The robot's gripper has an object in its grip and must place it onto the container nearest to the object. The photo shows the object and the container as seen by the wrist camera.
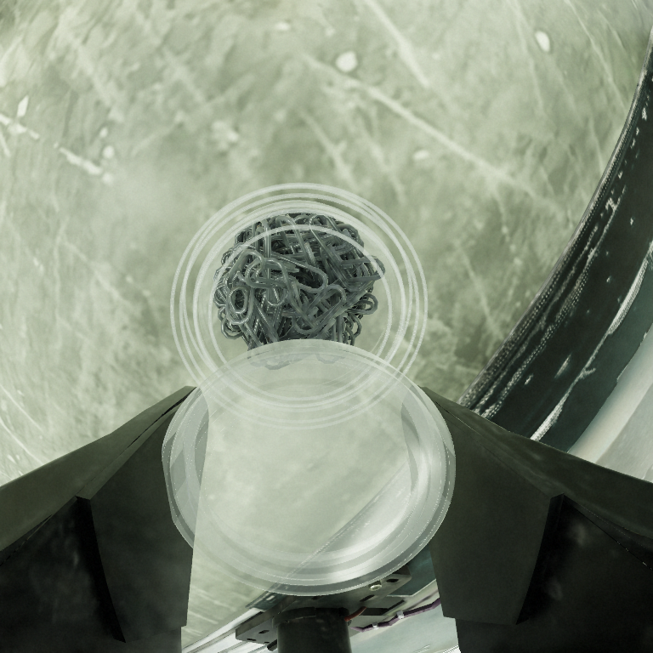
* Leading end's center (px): [308, 471]
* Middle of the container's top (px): [301, 321]
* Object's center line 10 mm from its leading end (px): [309, 496]
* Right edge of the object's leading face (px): [436, 450]
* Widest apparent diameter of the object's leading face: 258 px
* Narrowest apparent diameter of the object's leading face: 224 px
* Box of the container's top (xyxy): [192, 208, 407, 413]
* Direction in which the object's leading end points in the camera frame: [-0.07, -0.09, 0.99]
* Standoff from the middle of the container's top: 15.6 mm
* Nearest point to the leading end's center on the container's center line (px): [306, 350]
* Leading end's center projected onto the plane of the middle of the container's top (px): [303, 428]
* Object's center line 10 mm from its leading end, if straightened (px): [312, 505]
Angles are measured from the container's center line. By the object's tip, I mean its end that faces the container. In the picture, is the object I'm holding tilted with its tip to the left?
No
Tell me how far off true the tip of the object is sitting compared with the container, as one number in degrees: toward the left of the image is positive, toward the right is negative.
-2°
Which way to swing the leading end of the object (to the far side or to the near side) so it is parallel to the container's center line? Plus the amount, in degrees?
Near side, 15 deg
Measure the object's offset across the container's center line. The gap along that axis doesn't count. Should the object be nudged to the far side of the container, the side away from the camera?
No
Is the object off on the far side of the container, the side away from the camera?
Yes
